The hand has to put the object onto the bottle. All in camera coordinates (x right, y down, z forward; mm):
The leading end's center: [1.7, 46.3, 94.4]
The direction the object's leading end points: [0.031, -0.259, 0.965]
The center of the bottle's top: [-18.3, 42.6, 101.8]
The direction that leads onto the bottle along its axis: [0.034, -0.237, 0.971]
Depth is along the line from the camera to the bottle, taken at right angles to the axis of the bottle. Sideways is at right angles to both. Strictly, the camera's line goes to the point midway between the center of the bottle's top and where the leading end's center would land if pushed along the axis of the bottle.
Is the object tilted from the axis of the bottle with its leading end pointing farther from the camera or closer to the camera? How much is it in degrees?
1° closer

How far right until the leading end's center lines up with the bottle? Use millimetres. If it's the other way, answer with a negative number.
-20.4

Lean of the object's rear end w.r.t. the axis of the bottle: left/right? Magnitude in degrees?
0°
